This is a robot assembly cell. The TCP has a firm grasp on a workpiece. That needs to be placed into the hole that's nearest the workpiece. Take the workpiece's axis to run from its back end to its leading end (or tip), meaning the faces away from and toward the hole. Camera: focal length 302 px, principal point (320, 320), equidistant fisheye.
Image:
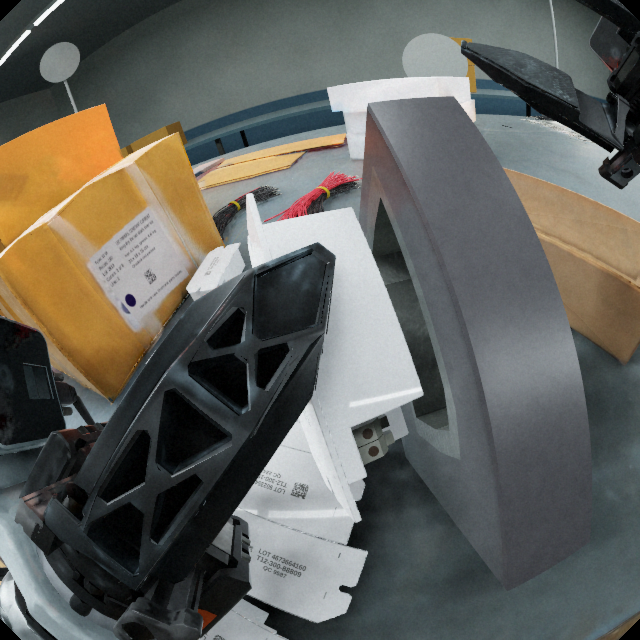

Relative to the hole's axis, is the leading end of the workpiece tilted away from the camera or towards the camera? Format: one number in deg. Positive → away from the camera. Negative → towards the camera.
16
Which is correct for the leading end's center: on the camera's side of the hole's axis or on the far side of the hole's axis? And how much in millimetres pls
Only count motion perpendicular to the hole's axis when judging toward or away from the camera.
camera's side, 0.7 mm
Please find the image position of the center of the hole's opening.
(405, 325)
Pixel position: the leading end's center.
(370, 334)
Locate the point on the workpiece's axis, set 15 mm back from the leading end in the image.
(324, 349)
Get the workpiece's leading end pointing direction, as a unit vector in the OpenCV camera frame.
[0.93, -0.28, 0.25]
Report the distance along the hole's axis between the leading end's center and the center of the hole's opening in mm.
11.0 mm
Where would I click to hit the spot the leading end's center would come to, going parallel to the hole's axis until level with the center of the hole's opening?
(405, 324)
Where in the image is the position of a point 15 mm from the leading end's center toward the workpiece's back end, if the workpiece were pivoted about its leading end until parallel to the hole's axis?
(321, 347)
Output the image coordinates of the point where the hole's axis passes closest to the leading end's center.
(370, 334)
